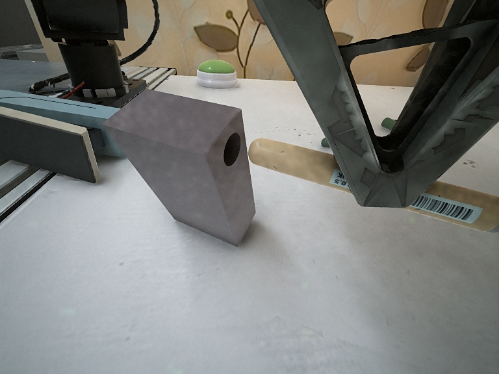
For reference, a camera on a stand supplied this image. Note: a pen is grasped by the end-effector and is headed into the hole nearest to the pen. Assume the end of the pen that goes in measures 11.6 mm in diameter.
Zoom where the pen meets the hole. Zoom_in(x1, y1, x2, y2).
zoom_in(190, 50, 370, 230)
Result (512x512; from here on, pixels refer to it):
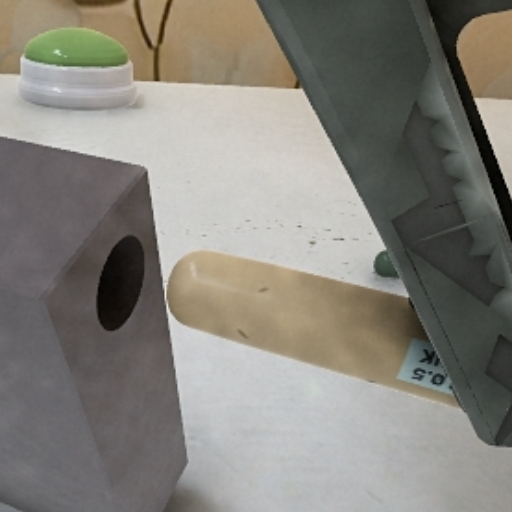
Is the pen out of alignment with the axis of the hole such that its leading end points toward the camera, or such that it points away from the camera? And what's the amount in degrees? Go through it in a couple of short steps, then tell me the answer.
If it were straight, the pen would be seen about 68° from end-on
It's seen about 79° from end-on
Its back end leans 79 - 68 = 11° away from the camera, so its leading end points toward the camera
Final answer: toward, 11°
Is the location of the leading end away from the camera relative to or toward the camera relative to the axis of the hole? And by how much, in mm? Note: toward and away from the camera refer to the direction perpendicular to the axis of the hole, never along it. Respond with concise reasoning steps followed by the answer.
Leading end at [170, 281], hole at [122, 284]
Gap along the axis ≈ 4.3 mm
Pushed straight in, it lands at [141, 273]
Its miss has a component of 16.1 px away from the camera
Scale that way ≈ 3.25 px/mm
Offset = 16.1 / 3.25 = 5.0 mm
Final answer: away, 5.0 mm
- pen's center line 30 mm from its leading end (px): [396, 343]
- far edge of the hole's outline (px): [141, 289]
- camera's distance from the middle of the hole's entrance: 8.2 cm
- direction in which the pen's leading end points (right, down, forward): [-0.95, -0.28, 0.15]
